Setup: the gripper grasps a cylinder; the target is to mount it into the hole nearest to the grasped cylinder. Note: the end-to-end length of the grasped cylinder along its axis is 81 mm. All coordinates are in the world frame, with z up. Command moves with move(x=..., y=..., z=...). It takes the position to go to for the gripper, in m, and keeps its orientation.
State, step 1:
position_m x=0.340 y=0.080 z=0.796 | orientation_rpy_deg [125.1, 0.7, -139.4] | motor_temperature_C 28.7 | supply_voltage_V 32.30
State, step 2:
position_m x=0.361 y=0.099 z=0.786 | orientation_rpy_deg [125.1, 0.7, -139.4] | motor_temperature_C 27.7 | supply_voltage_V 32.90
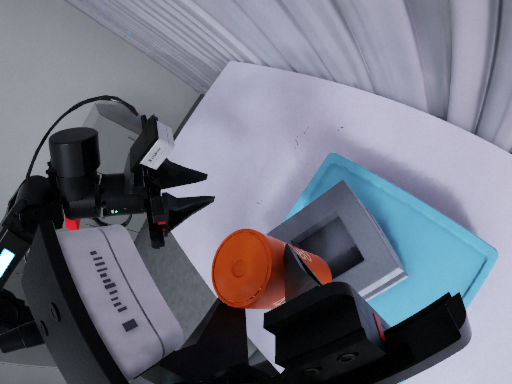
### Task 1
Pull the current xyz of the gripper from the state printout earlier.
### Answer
x=0.361 y=0.099 z=0.786
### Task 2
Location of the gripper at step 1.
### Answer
x=0.340 y=0.080 z=0.796
